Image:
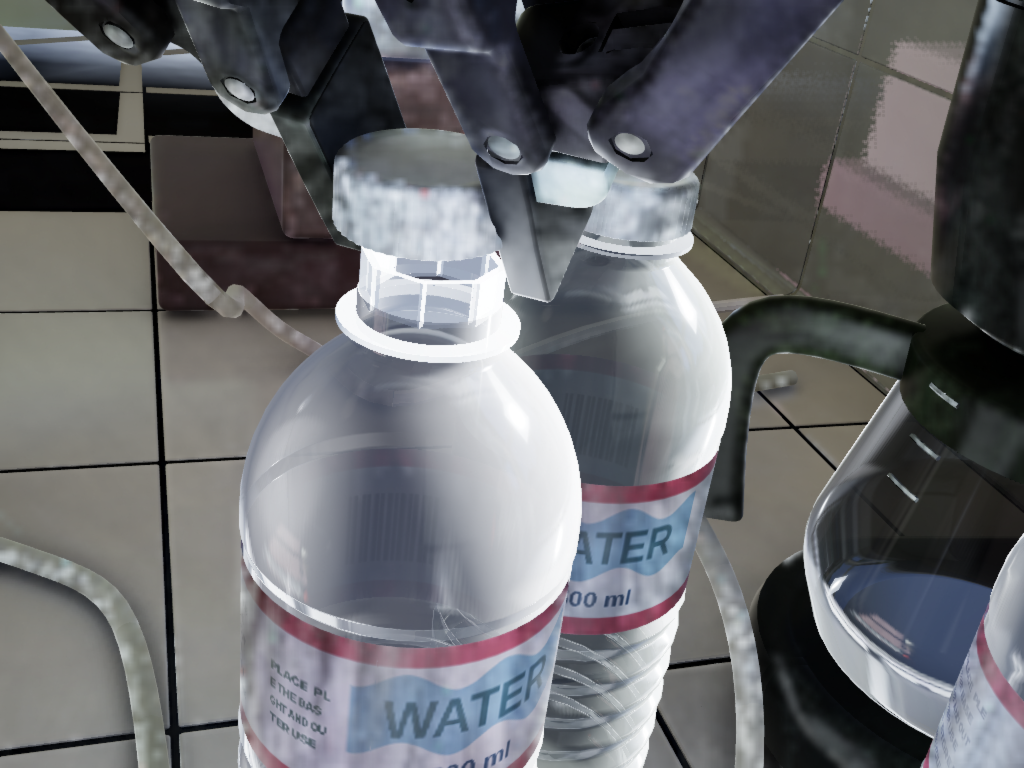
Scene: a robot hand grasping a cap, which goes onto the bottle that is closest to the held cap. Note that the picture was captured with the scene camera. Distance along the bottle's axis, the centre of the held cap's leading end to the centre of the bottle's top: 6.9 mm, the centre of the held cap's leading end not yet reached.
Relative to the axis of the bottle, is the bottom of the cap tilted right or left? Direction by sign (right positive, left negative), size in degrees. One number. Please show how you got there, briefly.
Bottom at (425, 223)
10 mm back along its center line: (429, 164)
If it were straight, that would be at (430, 163)
The difference has a component of 1.5 px left
At about 6.36 px/mm, that's 1.5 / 6.36 = 0.2 mm
Its upper end leans asin(0.2 / 10) = 1° that way, so its bottom points right
Answer: 1
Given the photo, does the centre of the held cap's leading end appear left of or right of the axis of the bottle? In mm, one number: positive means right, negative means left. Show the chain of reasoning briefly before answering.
Bottom at (425, 223), bottle at (434, 256)
Gap along the axis ≈ 6.9 mm
Pushed straight on, it lands at (422, 262)
Its miss has a component of 11.4 px left
Scale that way ≈ 6.02 px/mm
Offset = 11.4 / 6.02 = 1.9 mm
Answer: -1.9
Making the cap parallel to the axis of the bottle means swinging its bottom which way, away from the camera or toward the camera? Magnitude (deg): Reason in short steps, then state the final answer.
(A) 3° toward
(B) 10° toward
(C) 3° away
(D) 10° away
If it were straight, the cap would be seen about 70° from end-on
It's seen about 67° from end-on
Its upper end leans 70 - 67 = 3° toward the camera, so its bottom points away from the camera
Answer: A
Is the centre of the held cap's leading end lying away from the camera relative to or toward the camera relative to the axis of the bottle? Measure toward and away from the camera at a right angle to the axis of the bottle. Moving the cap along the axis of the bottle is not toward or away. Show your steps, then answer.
Bottom at (425, 223), bottle at (434, 256)
Gap along the axis ≈ 6.9 mm
Pushed straight on, it lands at (422, 262)
Its miss has a component of 7.2 px toward the camera
Scale that way ≈ 2.21 px/mm
Offset = 7.2 / 2.21 = 3.3 mm
Answer: toward
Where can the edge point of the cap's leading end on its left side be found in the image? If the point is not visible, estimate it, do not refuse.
(332, 215)
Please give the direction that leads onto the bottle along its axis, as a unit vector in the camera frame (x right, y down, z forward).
[-0.12, 0.88, 0.46]
